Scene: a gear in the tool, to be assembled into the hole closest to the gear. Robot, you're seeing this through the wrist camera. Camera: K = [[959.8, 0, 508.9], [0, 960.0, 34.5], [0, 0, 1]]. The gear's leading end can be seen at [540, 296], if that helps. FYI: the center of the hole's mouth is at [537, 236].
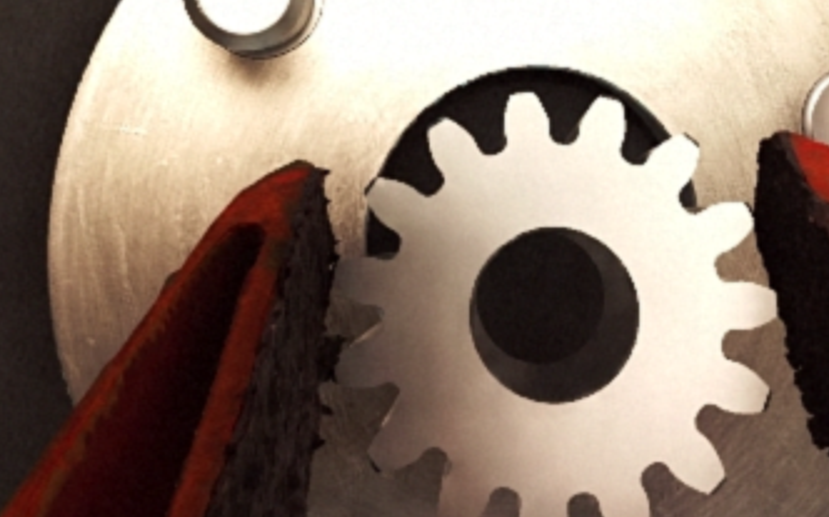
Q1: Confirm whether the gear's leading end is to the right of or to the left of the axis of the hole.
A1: left
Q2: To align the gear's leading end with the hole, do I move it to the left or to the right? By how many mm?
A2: right, 6 mm
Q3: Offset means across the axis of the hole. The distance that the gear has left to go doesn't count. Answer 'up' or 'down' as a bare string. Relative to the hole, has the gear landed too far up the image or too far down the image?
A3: down
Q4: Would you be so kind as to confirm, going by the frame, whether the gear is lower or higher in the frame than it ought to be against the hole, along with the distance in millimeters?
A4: Lower, 1 mm
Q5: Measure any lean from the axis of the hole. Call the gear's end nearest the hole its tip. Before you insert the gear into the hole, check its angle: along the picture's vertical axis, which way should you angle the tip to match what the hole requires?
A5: Up
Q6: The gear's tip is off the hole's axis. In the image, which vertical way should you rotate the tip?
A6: Up
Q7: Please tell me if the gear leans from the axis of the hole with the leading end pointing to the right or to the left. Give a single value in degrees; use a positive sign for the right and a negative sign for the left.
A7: 9
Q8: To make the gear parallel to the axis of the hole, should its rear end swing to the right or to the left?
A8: right
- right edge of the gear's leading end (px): [718, 289]
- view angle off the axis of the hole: 17 degrees
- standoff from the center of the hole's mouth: 29 mm
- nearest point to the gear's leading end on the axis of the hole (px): [587, 287]
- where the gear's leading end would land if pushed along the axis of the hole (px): [498, 242]
